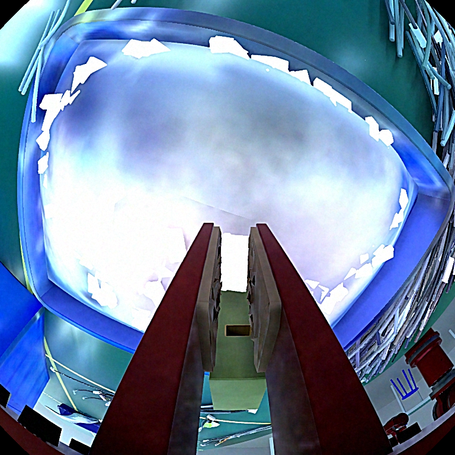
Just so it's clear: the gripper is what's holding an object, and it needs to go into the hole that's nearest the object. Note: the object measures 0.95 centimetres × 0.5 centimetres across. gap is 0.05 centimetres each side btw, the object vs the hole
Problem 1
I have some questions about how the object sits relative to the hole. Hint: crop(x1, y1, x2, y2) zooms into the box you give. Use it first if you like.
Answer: crop(130, 200, 300, 370)
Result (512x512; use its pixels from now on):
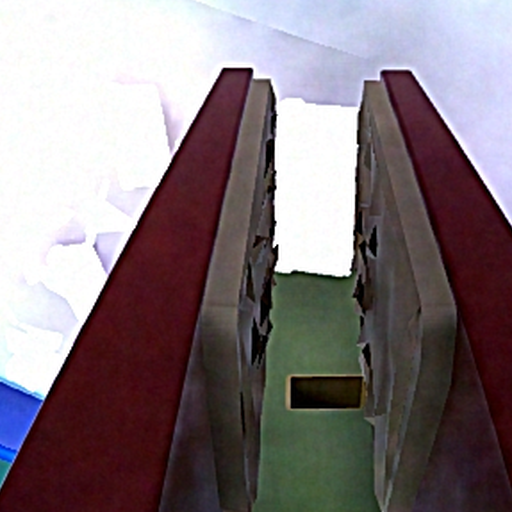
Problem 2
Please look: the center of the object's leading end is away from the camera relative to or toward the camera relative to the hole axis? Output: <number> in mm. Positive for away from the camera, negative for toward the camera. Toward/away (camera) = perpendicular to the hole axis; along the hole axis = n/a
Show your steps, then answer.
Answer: Leading end at (314, 268), hole at (327, 392)
Gap along the axis ≈ 20.0 mm
Pushed straight in, it lands at (311, 375)
Its miss has a component of 16.6 px away from the camera
Scale that way ≈ 5.27 px/mm
Offset = 16.6 / 5.27 = 3.1 mm
So: 3.1
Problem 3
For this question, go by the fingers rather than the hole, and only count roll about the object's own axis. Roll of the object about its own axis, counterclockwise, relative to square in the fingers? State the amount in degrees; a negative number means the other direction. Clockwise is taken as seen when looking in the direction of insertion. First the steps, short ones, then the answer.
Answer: Across its leading end, its midline runs from (277, 263) to (352, 273)
Square in the fingers, that would run from (275, 267) to (353, 268)
So it's rolled about 16° clockwise
So: -16
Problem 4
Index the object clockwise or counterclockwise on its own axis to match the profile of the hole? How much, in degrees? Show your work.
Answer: Across its leading end, its midline runs from (277, 263) to (352, 273)
Matched to the hole, that would run from (275, 267) to (353, 268)
So it's rolled about 17° clockwise
So: 17° counterclockwise
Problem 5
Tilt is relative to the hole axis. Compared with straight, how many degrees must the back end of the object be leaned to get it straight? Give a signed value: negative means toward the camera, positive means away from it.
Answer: -12°
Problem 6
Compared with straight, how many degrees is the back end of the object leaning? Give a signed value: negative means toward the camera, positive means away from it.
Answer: +12°
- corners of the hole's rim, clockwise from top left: (289, 376), (364, 375), (367, 407), (289, 408)
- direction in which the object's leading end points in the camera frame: [-0.01, 0.98, 0.18]
